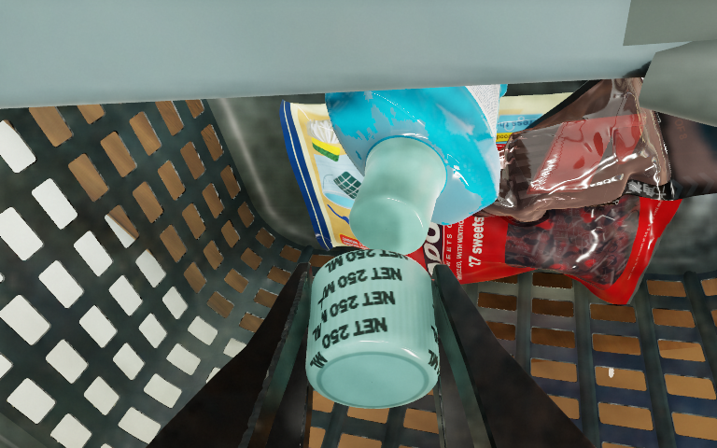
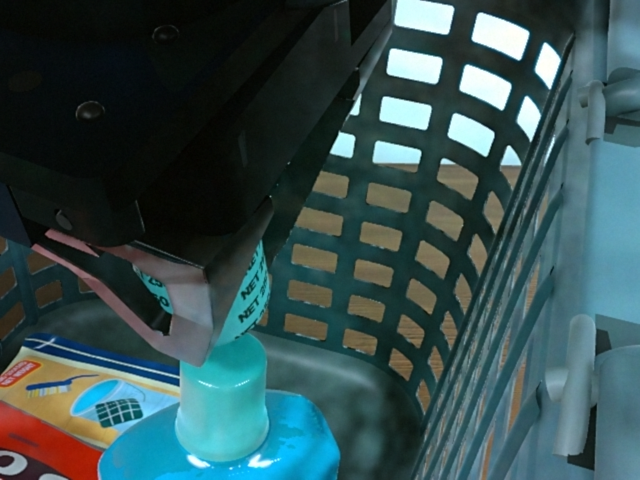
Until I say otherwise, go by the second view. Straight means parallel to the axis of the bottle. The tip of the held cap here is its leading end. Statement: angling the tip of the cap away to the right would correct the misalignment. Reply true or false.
false
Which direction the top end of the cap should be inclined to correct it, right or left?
It should be inclined to the right.
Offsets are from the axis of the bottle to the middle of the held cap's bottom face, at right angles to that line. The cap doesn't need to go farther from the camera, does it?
No, it doesn't.
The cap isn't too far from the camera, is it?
Yes, it is.
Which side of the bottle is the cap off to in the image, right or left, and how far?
Left, 4.3 mm
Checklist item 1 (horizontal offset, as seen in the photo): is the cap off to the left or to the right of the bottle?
Left
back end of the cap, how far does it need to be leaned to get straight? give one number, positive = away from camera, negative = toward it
+12°
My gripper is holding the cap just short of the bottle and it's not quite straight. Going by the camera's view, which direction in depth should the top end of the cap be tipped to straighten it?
Away from the camera
